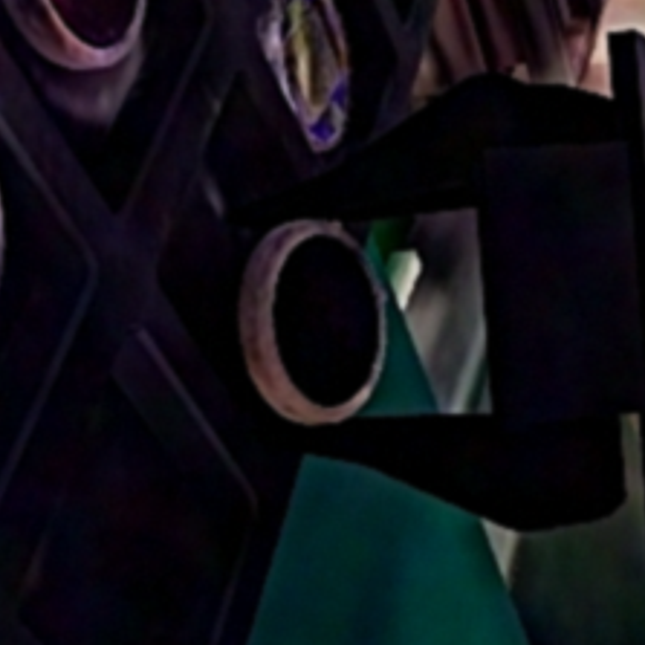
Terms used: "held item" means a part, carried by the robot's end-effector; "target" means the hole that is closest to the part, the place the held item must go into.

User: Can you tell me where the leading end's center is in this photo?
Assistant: (299, 323)

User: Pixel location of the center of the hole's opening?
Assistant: (257, 262)

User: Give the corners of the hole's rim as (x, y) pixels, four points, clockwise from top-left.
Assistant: (240, 63), (339, 253), (273, 461), (152, 273)

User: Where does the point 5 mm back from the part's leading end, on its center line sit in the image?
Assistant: (318, 321)

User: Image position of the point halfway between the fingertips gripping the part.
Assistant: (252, 327)

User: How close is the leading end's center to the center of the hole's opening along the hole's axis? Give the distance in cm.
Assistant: 0.96 cm

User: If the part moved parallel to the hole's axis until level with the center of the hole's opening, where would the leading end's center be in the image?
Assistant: (259, 326)

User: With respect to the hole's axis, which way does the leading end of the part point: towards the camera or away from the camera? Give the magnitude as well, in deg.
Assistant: Away, 12°

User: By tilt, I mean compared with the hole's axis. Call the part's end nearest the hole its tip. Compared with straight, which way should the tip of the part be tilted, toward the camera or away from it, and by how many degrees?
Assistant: Toward the camera, 12°

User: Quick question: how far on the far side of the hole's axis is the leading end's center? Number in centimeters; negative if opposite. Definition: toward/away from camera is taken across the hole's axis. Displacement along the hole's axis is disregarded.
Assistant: -0.19

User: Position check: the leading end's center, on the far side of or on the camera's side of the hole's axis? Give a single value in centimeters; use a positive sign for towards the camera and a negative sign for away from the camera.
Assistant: 0.19

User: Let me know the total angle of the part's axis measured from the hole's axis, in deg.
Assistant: 12°
